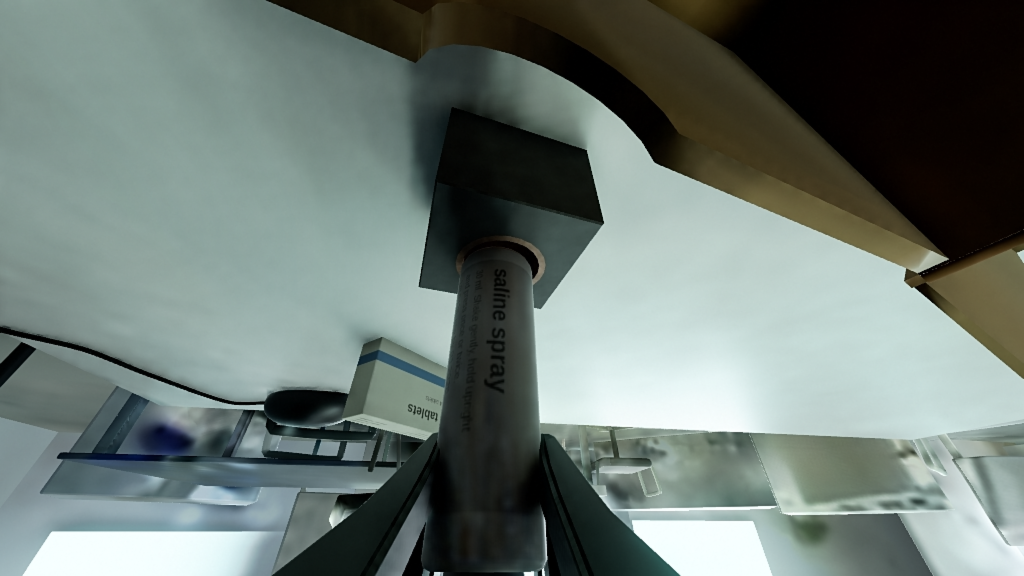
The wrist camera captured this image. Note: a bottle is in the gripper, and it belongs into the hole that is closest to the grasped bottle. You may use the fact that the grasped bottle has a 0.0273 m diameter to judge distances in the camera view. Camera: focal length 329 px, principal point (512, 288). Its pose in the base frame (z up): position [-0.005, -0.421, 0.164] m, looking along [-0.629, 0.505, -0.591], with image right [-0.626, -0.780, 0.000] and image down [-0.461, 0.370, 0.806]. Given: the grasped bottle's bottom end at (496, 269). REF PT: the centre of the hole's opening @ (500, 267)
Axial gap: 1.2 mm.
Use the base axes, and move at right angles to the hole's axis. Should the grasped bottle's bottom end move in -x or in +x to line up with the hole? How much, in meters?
-x, 0.0010 m
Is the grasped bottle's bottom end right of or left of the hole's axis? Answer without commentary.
left
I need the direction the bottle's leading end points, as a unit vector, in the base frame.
[-0.05, 0.04, -1.00]
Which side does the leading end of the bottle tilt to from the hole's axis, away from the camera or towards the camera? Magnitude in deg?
away, 4°
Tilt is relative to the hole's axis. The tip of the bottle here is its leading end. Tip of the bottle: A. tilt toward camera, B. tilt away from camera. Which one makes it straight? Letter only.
A
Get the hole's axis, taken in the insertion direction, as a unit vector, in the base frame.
[0.00, 0.00, -1.00]
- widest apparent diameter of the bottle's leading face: 69 px
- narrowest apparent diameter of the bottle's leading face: 47 px
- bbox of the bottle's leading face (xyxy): [462, 244, 530, 291]
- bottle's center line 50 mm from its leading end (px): (491, 394)
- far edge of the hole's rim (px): (499, 289)
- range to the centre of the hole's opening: 12.9 cm
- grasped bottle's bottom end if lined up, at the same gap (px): (500, 269)
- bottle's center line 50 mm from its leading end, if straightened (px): (491, 398)
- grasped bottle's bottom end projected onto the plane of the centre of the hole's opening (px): (496, 267)
